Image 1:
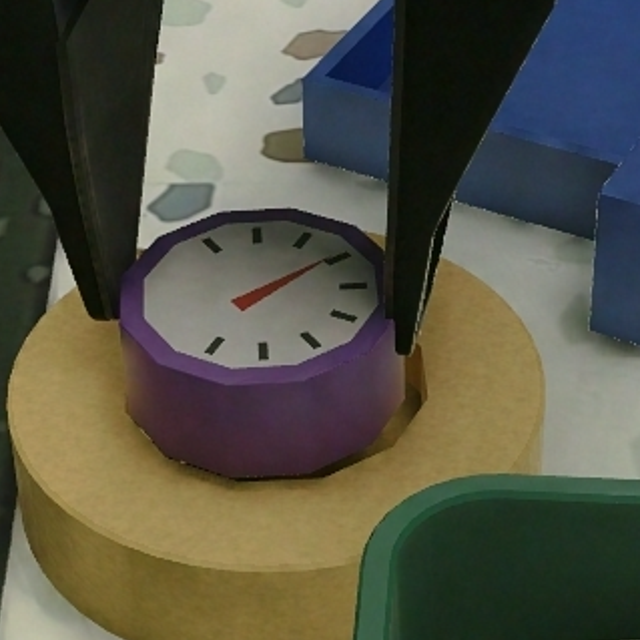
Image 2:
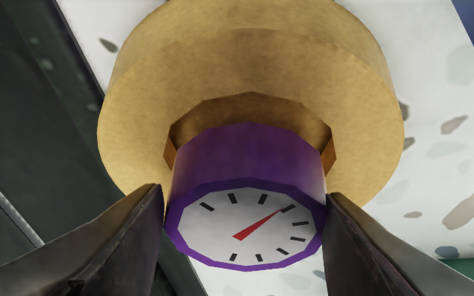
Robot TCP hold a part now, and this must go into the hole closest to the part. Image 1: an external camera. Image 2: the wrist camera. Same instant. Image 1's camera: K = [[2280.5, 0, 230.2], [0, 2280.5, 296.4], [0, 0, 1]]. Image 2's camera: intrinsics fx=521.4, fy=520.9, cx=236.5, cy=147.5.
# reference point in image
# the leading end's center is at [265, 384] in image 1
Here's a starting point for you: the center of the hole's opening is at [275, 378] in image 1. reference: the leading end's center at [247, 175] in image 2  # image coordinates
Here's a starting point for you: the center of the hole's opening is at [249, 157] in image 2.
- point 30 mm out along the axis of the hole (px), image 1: [269, 238]
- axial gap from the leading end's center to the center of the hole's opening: 0.0029 m
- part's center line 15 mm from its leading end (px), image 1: [261, 315]
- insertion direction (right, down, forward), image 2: [0.02, -0.73, 0.69]
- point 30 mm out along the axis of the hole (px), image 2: [249, 241]
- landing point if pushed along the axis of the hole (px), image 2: [247, 168]
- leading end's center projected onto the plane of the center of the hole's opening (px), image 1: [265, 397]
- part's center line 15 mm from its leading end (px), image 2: [247, 215]
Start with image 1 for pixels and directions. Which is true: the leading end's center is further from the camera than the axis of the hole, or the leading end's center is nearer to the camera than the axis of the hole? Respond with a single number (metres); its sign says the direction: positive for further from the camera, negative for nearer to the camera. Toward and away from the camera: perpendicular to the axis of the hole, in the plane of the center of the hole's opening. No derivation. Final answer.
-0.0048
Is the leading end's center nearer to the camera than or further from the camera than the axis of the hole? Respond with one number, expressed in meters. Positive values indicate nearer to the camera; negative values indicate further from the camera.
0.0048
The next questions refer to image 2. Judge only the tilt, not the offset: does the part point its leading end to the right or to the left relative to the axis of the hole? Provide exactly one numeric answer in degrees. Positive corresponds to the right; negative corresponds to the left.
0
